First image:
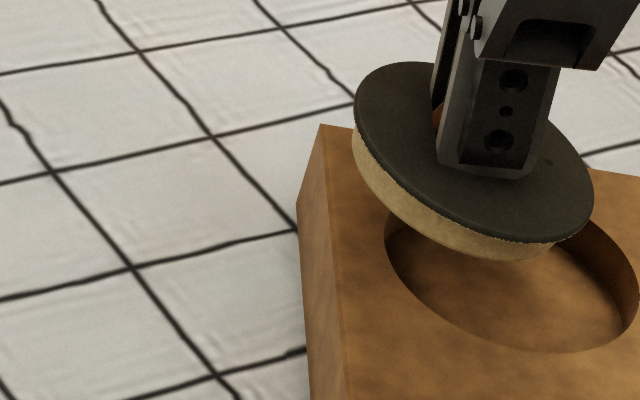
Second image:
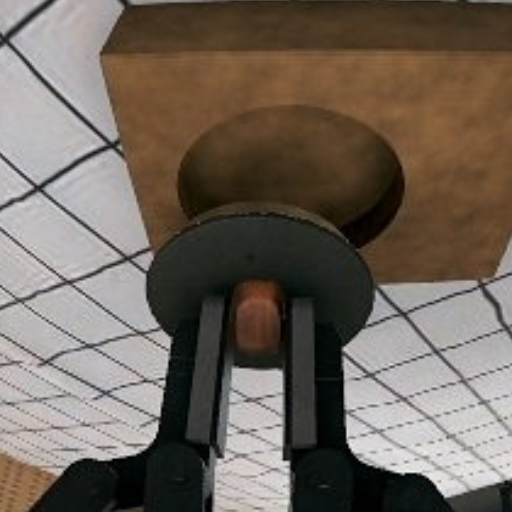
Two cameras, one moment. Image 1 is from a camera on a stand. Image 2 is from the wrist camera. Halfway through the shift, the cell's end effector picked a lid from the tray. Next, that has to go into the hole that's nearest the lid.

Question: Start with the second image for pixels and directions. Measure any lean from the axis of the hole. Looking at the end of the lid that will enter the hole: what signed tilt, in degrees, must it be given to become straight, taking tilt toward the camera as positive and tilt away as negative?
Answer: 10°
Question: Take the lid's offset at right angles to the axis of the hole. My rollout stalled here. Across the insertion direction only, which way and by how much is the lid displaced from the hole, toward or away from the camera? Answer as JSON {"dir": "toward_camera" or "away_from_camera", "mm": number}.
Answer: {"dir": "away_from_camera", "mm": 17.2}
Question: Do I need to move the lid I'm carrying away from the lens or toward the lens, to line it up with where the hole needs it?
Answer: I need to move it toward the lens.
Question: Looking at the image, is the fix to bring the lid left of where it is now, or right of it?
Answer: The fix is to bring it right.
